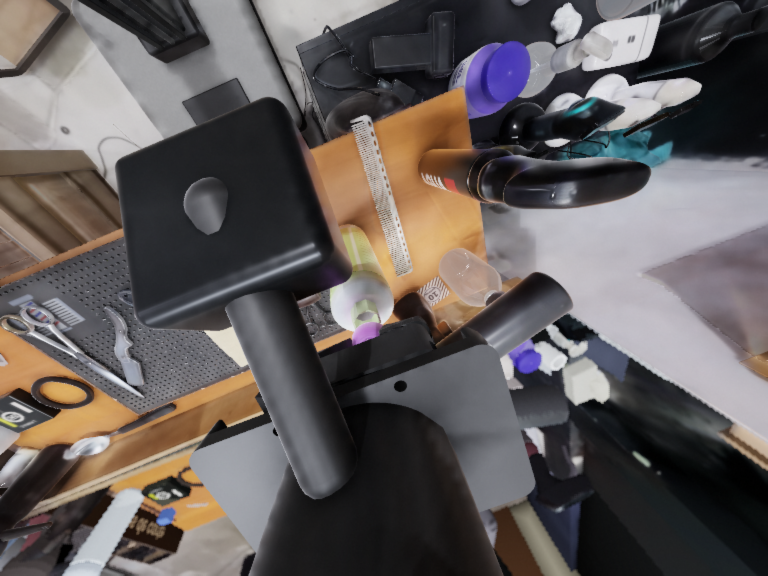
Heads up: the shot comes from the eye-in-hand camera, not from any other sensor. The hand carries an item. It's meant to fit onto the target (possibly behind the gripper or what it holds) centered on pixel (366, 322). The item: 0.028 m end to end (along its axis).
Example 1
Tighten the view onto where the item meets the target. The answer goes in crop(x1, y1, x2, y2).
crop(320, 280, 420, 380)
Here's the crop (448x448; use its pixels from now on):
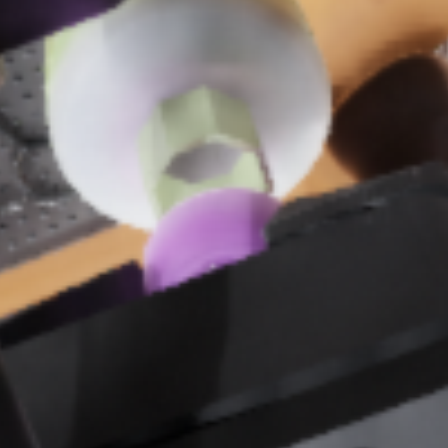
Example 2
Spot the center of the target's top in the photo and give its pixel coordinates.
(210, 189)
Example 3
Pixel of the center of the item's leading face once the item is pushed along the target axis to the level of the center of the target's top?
(220, 228)
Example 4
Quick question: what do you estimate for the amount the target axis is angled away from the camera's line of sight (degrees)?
37°
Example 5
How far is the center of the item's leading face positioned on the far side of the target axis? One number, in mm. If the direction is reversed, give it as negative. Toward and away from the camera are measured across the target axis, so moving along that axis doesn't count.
+8.8
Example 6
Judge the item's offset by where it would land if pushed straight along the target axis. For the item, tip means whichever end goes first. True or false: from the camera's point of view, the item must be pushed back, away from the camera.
False
